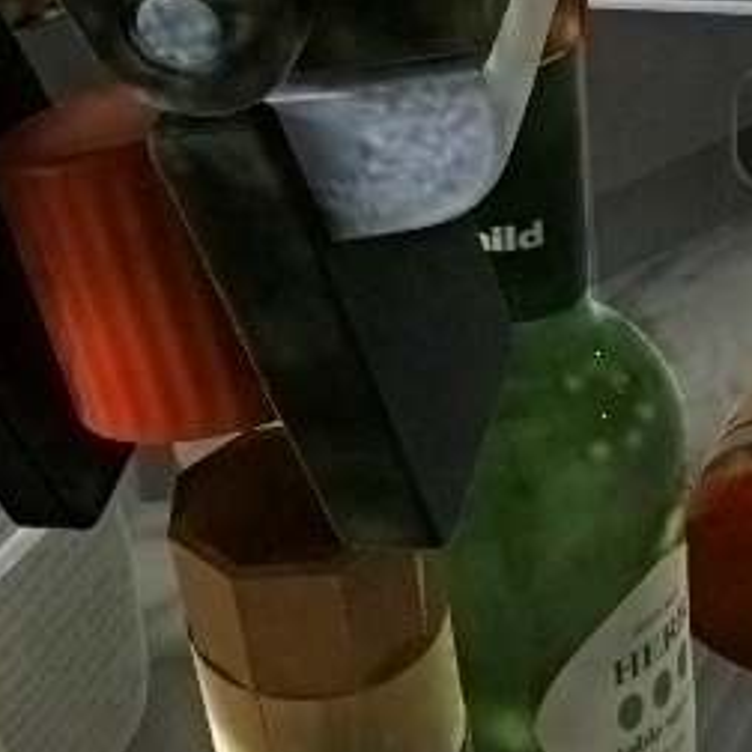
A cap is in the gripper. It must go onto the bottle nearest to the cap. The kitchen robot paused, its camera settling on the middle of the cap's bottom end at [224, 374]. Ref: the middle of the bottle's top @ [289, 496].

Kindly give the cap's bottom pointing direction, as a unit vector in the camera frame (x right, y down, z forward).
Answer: [0.29, 0.90, 0.32]
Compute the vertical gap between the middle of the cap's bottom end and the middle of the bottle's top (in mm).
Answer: 9.3 mm
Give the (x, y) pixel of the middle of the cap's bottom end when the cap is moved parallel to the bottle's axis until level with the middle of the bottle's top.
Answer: [244, 472]
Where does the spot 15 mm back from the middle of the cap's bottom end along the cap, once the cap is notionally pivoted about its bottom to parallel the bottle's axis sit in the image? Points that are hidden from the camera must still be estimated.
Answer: [187, 196]
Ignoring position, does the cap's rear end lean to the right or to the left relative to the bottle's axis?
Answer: Left
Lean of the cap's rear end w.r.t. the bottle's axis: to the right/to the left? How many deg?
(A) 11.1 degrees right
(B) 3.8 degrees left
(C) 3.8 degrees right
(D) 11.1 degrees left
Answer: B
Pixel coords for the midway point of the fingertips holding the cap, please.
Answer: [261, 441]
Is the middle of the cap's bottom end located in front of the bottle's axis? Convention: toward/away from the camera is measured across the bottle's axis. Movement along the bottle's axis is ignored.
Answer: No
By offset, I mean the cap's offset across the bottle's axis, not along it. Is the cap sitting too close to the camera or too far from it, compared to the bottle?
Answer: Too far
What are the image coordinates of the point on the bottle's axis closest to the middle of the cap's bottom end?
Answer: [270, 396]
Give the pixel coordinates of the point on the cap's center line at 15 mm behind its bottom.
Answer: [171, 182]
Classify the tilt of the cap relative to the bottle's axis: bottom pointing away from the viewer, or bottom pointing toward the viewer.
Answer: Toward
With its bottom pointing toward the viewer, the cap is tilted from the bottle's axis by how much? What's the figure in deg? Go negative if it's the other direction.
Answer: 13.2
